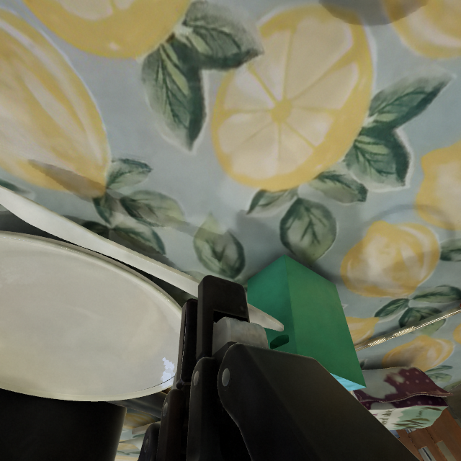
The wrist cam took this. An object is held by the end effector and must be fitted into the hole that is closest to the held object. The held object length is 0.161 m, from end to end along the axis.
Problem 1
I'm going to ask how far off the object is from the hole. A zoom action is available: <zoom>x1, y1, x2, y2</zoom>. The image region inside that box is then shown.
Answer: <zoom>220, 260, 330, 370</zoom>
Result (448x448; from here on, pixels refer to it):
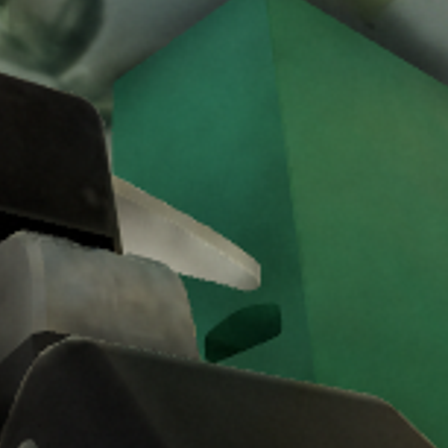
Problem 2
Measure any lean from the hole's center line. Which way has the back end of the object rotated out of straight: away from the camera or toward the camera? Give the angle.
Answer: Away from the camera, 13°
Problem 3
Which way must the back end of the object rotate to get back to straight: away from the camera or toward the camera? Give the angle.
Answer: Toward the camera, 13°
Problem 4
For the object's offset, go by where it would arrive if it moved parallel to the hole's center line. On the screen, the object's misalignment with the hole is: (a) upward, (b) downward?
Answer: (a) upward
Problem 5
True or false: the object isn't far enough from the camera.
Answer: True
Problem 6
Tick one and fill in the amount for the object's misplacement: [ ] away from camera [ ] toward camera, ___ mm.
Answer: Toward camera, 6 mm
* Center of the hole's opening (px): (241, 330)
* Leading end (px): (256, 279)
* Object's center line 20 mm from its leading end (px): (122, 215)
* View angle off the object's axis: 61°
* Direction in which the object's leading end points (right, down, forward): [0.87, 0.46, 0.15]
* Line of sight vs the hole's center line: 49°
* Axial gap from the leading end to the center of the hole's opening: 5 mm
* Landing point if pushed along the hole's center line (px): (286, 292)
